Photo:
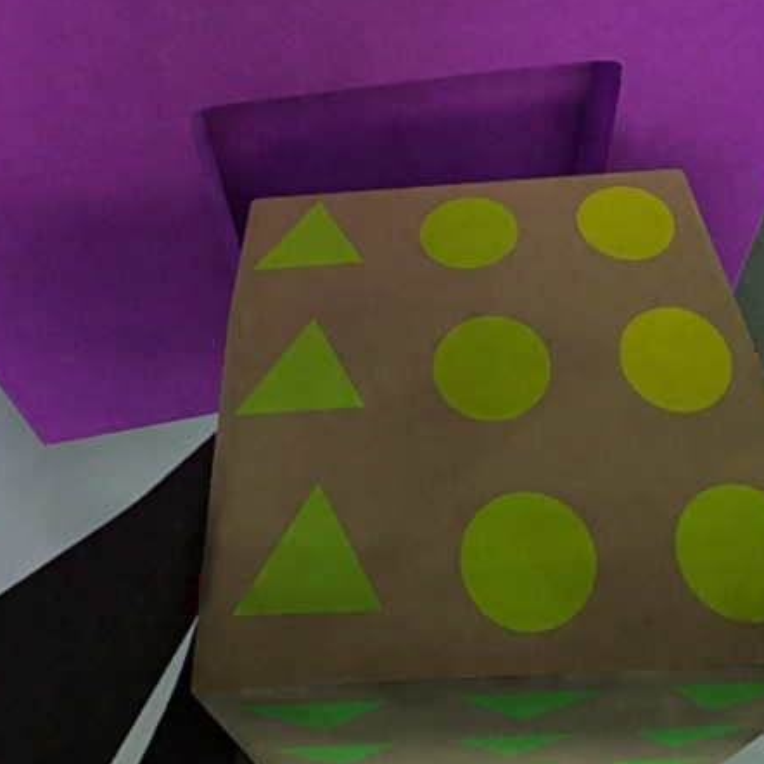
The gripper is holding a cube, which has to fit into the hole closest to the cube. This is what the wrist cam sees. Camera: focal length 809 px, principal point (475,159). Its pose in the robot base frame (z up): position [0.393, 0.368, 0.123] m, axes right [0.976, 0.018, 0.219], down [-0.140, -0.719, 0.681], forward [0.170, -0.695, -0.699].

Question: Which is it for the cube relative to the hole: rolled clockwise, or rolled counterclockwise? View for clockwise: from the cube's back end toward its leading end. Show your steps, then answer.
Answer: Across its leading end, its midline runs from (296,319) to (662,293)
Matched to the hole, that would run from (294,311) to (660,301)
So it's rolled about 4° counterclockwise
Final answer: Counterclockwise
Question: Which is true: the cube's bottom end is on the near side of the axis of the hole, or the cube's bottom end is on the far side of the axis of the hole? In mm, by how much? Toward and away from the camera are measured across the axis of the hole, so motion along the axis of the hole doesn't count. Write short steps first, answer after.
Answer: Leading end at (479,306), hole at (421,228)
Gap along the axis ≈ 15.7 mm
Pushed straight in, it lands at (458,231)
Its miss has a component of 12.1 px to the far side
Scale that way ≈ 3.86 px/mm
Offset = 12.1 / 3.86 = 3.1 mm
Final answer: 3.1 mm to the far side
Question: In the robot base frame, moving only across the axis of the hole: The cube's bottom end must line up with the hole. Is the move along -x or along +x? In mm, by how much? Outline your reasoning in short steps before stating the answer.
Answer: Move right ≈ -5.9 mm, along [0.99, 0.15, 0.00]
Move to the far side ≈ -3.1 mm, along [0.15, -0.99, 0.00]
x: -5.9 × 0.99 + -3.1 × 0.15 = -6.3 mm
Final answer: 6.3 mm -x
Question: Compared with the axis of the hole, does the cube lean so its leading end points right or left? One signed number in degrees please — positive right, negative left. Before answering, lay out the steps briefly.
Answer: Leading end at (479,306)
50 mm back along its center line: (502,679)
If it were straight, that would be at (578,666)
The difference has a component of 77.2 px left
At about 8.95 px/mm, that's 77.2 / 8.95 = 8.6 mm
Its back end leans asin(8.6 / 50) = 10° that way, so its leading end points right
Final answer: +10
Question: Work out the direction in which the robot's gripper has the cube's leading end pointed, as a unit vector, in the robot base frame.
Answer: [0.17, 0.02, -0.98]
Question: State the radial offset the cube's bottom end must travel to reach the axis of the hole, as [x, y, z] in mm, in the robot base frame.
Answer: [-6.3, 2.2, 0.0]
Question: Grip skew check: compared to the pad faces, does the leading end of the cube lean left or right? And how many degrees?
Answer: 0°
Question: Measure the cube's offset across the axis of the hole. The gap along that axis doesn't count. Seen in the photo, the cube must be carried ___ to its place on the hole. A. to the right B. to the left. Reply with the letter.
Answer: B
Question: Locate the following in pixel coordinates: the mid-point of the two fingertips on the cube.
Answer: (492,410)
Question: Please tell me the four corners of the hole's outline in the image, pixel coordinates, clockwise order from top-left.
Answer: (182,109), (626,53), (580,307), (260,364)
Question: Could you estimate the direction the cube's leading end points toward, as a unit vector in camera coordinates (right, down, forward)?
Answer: [-0.05, -0.71, 0.71]
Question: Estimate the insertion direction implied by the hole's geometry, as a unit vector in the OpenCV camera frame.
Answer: [-0.22, -0.68, 0.70]
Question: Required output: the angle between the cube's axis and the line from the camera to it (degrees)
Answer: 55
